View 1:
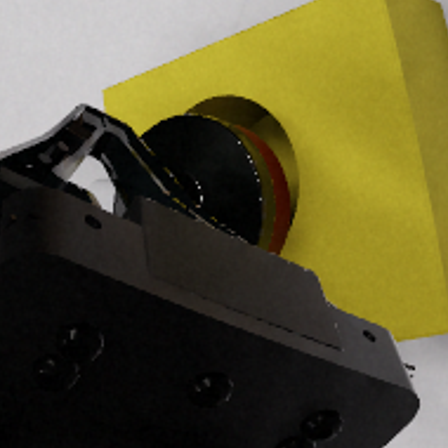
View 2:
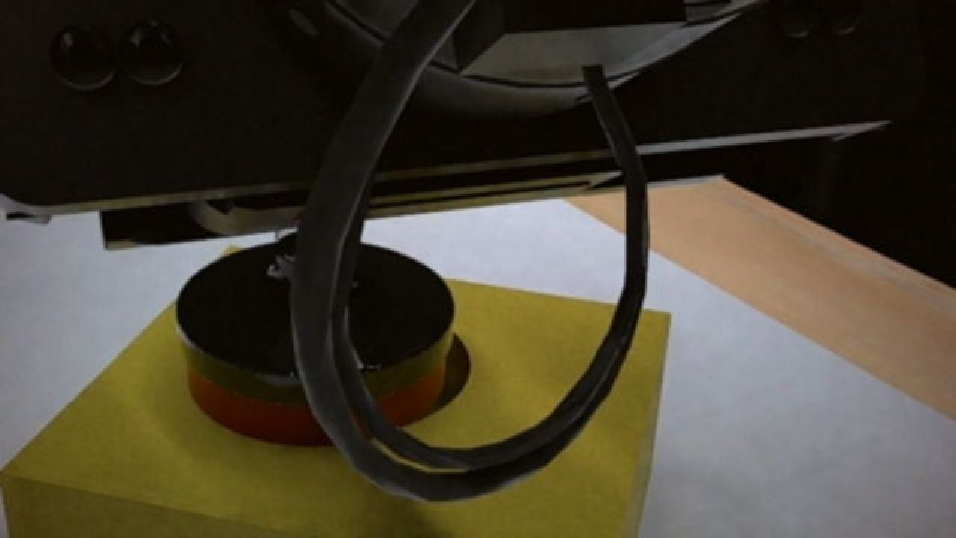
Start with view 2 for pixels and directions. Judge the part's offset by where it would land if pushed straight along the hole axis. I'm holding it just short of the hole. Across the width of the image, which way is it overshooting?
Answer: To the left.

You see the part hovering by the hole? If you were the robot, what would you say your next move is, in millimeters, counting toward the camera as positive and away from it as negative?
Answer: -5 mm

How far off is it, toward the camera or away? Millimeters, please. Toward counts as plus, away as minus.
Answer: +5 mm

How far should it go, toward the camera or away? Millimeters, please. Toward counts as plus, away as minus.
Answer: -5 mm
